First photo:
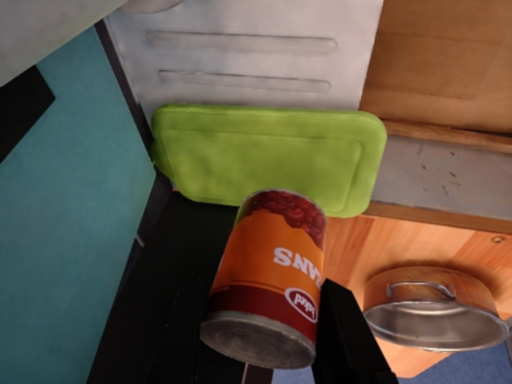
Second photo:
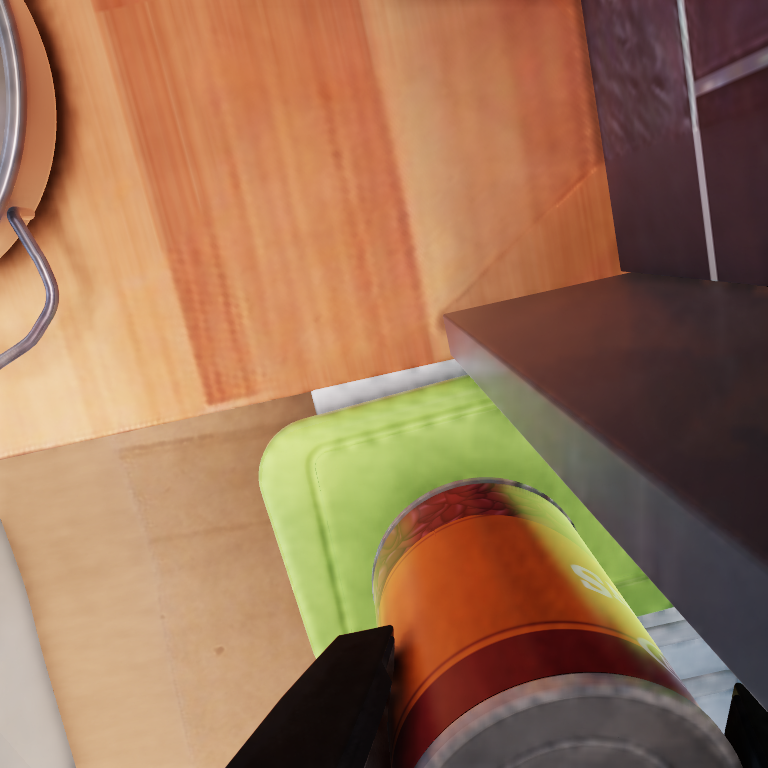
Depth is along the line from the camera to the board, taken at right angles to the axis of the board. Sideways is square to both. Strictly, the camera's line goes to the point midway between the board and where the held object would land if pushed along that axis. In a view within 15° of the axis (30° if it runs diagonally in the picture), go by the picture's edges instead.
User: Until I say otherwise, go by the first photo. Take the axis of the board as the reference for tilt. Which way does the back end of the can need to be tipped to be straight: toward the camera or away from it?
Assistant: The back end needs to be tipped away from the camera.
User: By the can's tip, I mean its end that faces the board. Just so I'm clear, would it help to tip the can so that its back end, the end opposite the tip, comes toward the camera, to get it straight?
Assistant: No
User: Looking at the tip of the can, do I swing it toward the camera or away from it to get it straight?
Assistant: Toward
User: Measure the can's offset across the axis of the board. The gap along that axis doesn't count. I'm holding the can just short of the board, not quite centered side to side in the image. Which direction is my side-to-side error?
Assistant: Rightward.
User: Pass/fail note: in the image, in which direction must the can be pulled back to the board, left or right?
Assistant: Left
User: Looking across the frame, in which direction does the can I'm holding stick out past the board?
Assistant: To the right.
